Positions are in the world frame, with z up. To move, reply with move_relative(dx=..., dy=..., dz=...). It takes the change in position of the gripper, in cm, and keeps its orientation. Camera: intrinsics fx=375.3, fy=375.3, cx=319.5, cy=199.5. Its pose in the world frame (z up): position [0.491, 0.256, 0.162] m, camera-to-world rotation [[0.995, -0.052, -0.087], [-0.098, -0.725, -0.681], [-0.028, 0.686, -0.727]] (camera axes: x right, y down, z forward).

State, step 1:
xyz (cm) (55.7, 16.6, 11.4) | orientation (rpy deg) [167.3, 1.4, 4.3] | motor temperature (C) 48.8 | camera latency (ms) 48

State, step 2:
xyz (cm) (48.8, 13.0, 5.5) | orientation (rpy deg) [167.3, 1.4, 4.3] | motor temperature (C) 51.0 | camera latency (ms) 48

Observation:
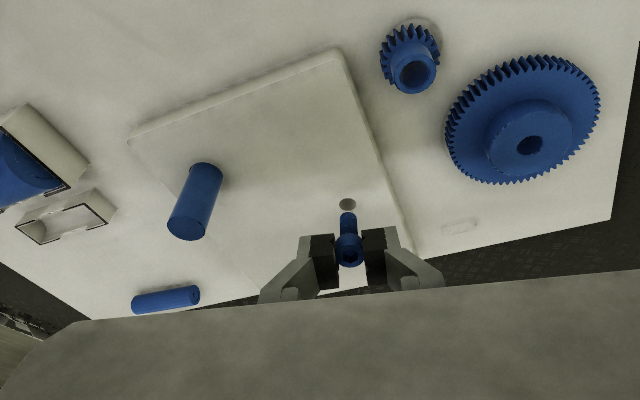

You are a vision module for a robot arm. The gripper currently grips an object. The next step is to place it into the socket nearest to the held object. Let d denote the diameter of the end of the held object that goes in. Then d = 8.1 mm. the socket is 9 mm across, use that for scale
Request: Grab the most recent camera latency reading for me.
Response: 48 ms
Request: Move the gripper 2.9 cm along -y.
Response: move_relative(dx=0.0, dy=-2.9, dz=0.0)
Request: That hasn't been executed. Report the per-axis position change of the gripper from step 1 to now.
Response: (-6.9, -3.6, -5.9)
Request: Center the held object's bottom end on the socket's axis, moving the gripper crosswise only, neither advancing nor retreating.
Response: move_relative(dx=0.0, dy=-0.7, dz=0.0)
